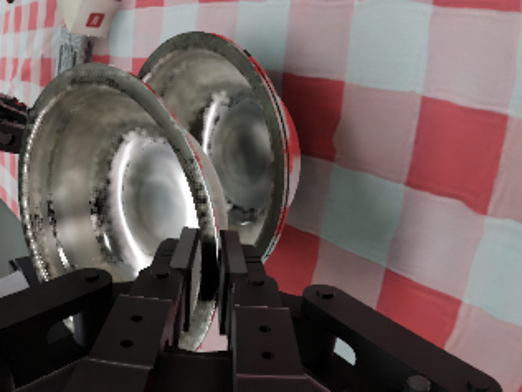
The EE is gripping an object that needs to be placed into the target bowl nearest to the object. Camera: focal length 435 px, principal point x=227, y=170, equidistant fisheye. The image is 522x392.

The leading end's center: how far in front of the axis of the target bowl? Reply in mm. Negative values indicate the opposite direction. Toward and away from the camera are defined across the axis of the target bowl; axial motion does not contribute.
2

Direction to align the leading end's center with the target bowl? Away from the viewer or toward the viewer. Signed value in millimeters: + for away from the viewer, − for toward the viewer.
2
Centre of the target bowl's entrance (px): x=185, y=161
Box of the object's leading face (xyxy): [116, 132, 222, 277]

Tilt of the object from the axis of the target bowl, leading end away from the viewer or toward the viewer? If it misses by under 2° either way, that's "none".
Away

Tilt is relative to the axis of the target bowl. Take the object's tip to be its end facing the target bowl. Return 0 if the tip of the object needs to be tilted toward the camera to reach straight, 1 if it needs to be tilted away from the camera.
0
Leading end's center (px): x=163, y=206
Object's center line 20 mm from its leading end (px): x=132, y=214
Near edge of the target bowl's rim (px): x=271, y=143
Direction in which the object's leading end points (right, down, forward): [0.58, -0.13, 0.80]
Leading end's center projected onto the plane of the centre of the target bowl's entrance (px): x=193, y=201

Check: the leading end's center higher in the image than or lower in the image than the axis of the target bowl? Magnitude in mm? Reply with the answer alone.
21 mm lower

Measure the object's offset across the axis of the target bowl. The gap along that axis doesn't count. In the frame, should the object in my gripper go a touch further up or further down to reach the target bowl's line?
up
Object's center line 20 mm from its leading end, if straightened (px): x=127, y=212
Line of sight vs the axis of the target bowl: 53.3°

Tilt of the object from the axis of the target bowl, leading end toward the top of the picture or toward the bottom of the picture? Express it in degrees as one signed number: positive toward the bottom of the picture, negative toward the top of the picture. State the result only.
-3.3

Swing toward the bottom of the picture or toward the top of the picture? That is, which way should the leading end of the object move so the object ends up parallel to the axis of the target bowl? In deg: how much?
3.3° down
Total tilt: 11.6°
